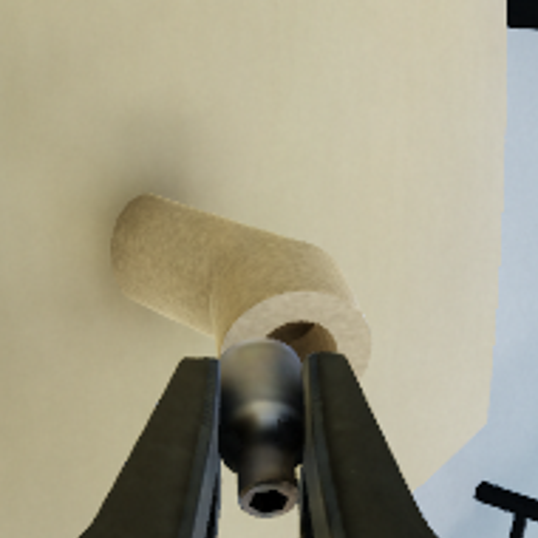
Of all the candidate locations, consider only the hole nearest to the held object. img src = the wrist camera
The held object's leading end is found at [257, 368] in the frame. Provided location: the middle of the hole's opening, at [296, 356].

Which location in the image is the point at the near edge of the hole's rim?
[288, 322]
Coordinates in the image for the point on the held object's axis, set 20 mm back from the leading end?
[267, 479]
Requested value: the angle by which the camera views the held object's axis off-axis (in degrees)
42°
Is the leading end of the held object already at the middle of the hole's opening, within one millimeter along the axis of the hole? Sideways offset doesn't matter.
no
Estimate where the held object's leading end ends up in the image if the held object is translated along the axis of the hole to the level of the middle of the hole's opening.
[245, 315]
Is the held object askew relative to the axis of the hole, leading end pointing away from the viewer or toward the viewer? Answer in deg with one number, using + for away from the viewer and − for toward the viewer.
-6
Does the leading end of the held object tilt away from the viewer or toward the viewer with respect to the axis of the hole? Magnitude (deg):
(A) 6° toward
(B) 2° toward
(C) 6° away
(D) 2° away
A
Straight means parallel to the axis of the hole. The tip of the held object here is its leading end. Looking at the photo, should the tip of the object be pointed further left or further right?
It should be pointed further left.
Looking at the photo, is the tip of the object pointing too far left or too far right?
It's pointing too far right.
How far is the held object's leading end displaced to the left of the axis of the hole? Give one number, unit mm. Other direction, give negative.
5.9
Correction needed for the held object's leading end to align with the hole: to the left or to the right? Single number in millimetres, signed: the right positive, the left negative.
5.9
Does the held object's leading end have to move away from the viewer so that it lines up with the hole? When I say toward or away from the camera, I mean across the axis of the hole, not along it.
yes
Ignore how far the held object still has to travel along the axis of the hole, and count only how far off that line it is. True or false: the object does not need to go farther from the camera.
False
